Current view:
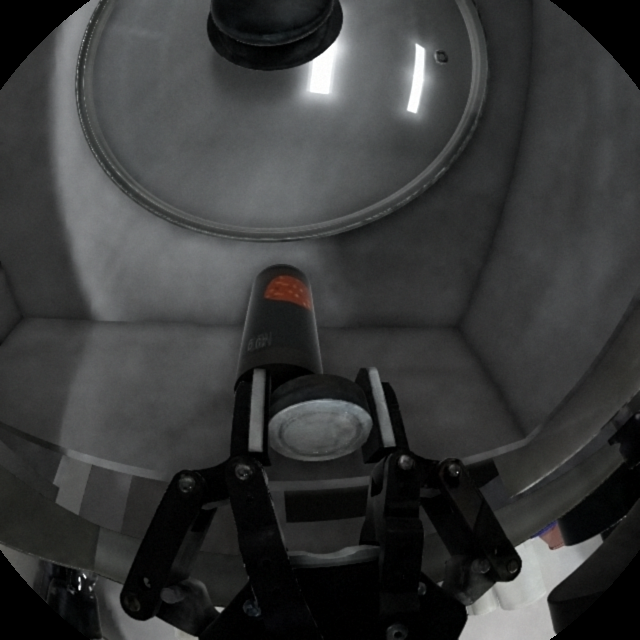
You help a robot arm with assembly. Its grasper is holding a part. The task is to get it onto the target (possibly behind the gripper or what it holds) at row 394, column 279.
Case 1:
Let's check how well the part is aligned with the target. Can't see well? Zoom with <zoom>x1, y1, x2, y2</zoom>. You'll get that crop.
<zoom>150, 290, 420, 560</zoom>
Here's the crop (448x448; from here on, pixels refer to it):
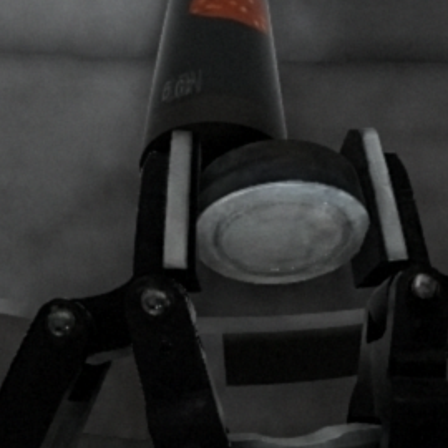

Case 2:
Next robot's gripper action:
Tilt the part's rear end 5.2° farther from the camera, pivoting on its leading end. Shift the part 15.3 mm left and 3.3 mm farther from the camera. Then slide it straight on.
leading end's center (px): (277, 198)
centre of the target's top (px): (215, 173)
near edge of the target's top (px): (208, 120)
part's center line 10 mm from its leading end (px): (280, 231)
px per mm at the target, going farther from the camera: 2.3
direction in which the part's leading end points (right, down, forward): [-0.09, -0.53, 0.84]
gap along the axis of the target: 11.1 mm
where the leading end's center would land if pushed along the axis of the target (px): (273, 163)
